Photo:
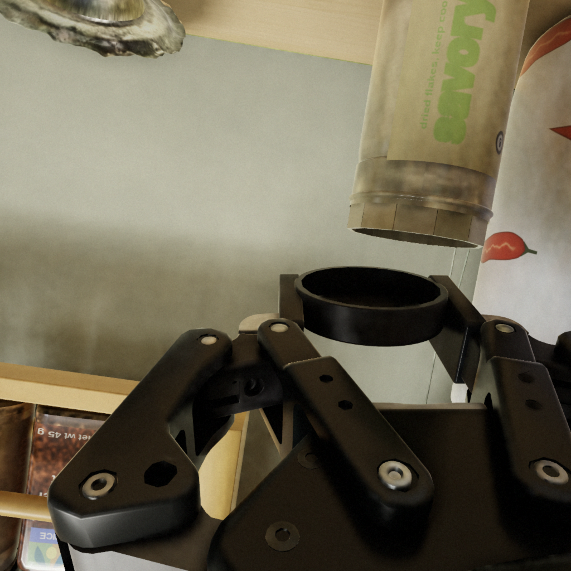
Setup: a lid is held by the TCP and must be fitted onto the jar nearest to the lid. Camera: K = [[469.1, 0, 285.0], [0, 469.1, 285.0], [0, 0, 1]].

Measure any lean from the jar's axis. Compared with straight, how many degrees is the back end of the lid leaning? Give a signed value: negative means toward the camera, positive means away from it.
+15°
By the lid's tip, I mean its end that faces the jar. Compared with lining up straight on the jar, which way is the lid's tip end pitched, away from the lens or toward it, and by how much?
Toward the lens, 15°
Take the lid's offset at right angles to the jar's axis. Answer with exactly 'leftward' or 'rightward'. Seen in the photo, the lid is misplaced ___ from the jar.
leftward
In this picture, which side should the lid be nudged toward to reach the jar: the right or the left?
It should be nudged toward the right.
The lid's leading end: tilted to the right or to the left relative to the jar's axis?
left
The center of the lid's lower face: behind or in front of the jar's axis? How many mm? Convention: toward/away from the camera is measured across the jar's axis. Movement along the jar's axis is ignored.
Hard to tell from this view: probably between 15.0 mm in front and 1.0 mm behind. I'd look again from closer, or from another side.
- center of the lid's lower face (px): [369, 284]
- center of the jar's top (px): [412, 238]
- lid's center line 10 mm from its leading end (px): [367, 312]
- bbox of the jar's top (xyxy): [347, 227, 482, 248]
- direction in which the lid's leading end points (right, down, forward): [0.02, -0.96, -0.29]
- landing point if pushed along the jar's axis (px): [378, 232]
